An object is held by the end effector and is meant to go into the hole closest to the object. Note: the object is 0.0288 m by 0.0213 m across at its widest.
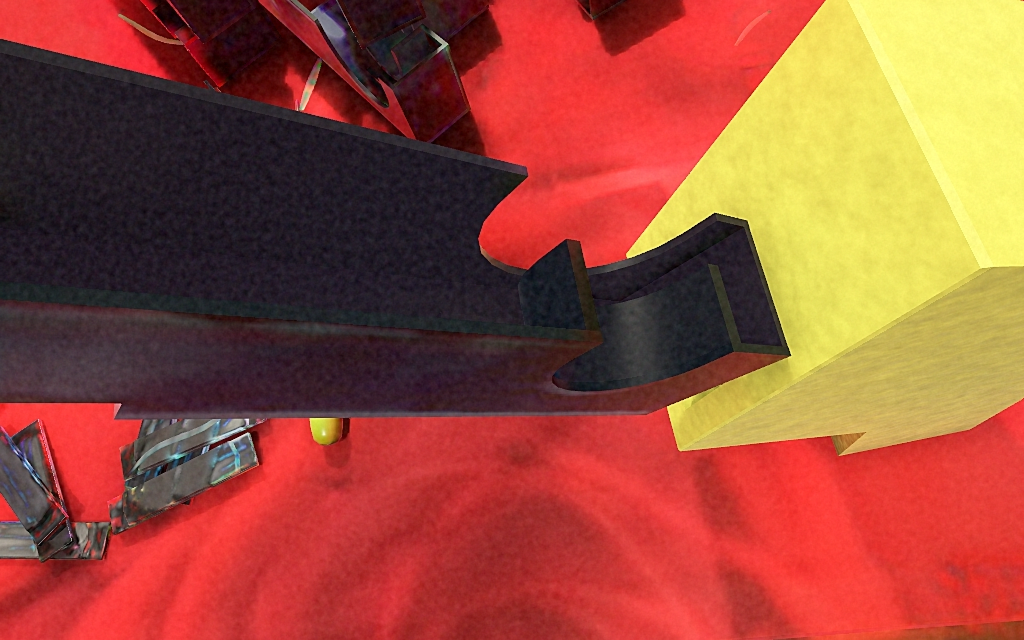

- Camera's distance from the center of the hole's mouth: 12.8 cm
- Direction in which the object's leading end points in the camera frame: [0.81, 0.07, 0.58]

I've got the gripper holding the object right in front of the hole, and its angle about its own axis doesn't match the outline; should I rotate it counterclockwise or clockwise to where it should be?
Rotate it 3° counterclockwise.
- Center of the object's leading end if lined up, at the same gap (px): (664, 321)
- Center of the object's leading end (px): (693, 323)
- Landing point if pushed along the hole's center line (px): (741, 321)
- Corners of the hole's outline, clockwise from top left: (737, 217), (781, 343), (685, 409), (655, 301)
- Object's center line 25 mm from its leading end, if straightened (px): (544, 329)

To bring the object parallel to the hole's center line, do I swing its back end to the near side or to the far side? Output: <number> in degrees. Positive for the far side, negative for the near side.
17

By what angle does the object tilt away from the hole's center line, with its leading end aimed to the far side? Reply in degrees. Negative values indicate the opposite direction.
17

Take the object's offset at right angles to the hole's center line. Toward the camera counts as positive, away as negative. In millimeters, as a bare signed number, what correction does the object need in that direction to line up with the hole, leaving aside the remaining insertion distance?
-8.8

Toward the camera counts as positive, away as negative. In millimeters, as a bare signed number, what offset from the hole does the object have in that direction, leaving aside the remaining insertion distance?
8.8
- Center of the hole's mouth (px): (709, 319)
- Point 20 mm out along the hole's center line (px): (604, 323)
